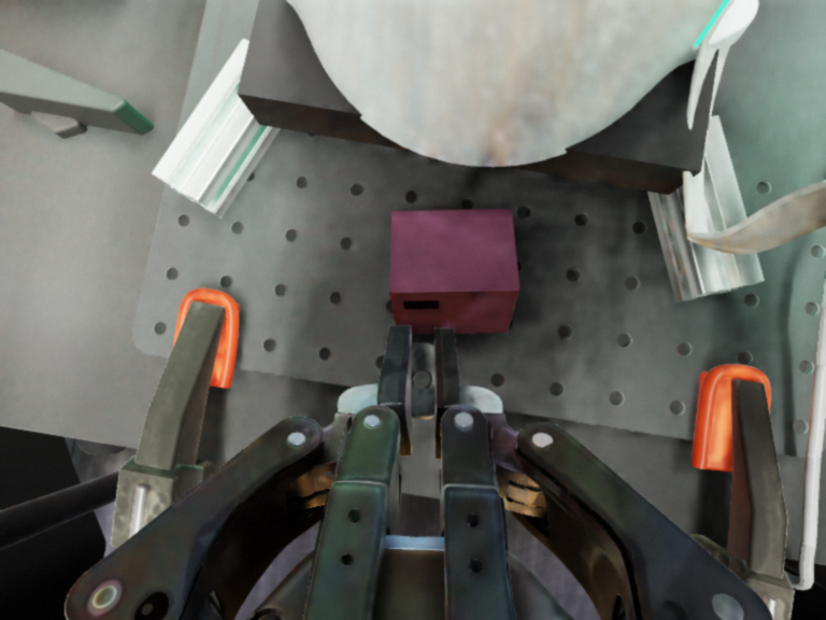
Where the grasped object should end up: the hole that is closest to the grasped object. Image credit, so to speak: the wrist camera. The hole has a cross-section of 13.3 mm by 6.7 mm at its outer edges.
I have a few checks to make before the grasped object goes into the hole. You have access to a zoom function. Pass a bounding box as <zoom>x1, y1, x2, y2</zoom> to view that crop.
<zoom>350, 230, 590, 470</zoom>
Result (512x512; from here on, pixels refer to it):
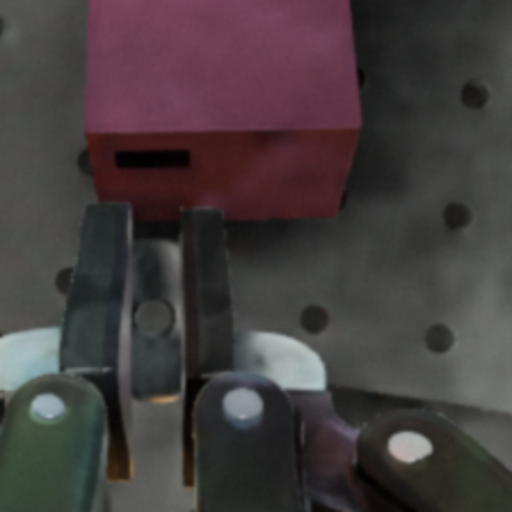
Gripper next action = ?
Swing the grasped object's back end 8 degrees toward the camera, pivoting on its leading end. Shift the grasped object 6.5 mm away from the camera. Then slide it straight in.
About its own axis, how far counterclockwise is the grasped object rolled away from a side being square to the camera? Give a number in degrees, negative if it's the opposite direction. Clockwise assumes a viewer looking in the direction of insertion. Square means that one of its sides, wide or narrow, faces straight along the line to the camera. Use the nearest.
+1
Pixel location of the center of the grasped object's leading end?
[153, 241]
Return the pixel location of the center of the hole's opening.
[152, 159]
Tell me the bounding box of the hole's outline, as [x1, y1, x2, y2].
[113, 149, 190, 168]
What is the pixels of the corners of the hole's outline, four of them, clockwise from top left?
[113, 150], [190, 149], [190, 167], [116, 168]
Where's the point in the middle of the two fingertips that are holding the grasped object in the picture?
[153, 253]
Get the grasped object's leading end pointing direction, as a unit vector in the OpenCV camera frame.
[0.00, -0.94, 0.33]
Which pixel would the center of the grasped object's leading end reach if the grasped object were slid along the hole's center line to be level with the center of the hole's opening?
[153, 141]
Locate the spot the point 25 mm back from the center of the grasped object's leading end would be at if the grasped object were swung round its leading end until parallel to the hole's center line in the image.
[153, 393]
